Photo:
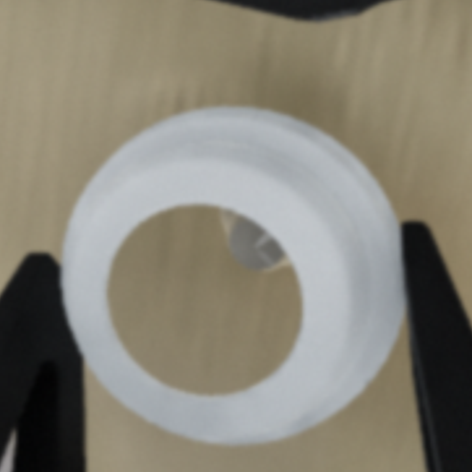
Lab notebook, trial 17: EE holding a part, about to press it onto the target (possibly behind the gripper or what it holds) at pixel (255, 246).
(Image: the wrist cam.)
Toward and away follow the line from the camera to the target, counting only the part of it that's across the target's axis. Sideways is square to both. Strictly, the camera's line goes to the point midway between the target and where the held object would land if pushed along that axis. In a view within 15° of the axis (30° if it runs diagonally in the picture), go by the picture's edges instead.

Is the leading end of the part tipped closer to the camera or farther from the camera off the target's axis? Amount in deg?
14° farther
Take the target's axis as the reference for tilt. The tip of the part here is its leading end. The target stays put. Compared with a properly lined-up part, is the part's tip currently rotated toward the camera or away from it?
The tip is rotated 14° away from the camera.
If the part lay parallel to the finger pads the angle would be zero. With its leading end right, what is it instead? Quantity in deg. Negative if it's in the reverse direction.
0
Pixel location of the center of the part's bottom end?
[235, 275]
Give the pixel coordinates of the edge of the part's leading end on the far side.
[151, 402]
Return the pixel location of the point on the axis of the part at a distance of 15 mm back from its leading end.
[214, 292]
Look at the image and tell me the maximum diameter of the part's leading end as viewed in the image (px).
335
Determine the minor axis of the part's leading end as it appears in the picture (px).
319
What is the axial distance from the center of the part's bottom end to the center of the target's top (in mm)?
13.7
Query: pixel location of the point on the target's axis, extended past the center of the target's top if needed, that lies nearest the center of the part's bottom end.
[236, 277]
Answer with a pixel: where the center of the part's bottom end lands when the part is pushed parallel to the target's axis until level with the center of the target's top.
[254, 244]
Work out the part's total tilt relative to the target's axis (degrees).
14
